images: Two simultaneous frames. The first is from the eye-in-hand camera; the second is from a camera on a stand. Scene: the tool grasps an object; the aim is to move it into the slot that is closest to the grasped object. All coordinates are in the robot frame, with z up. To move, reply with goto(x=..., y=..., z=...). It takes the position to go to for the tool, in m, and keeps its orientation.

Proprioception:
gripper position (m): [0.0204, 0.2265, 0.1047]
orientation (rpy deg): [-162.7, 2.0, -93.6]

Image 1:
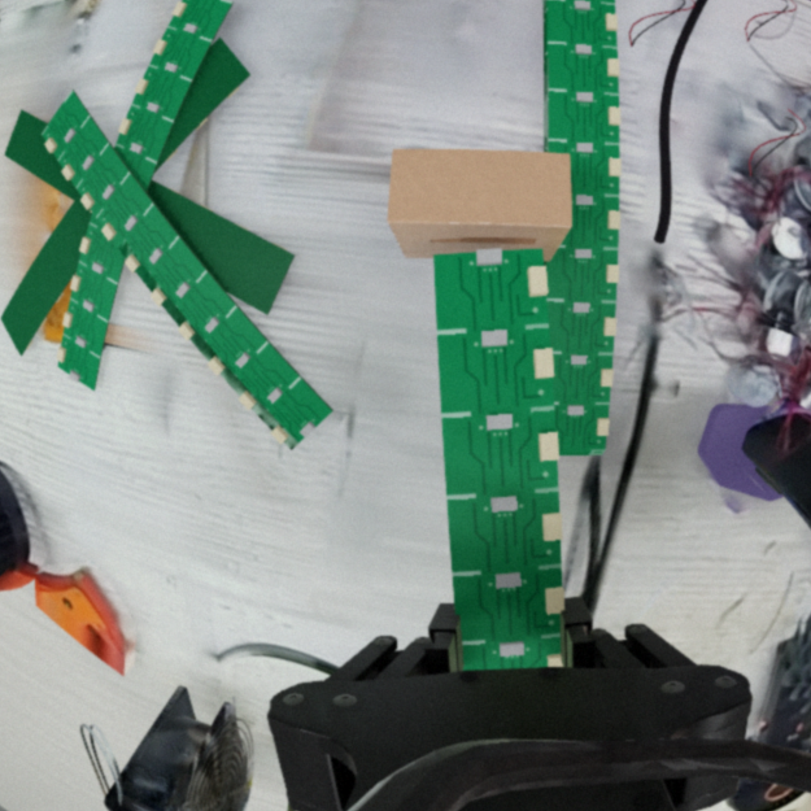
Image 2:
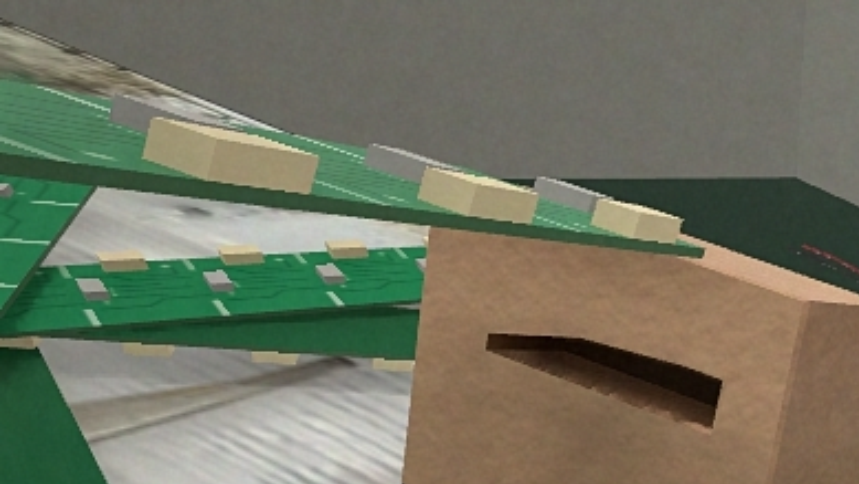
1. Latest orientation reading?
[-162.7, 2.0, -93.6]
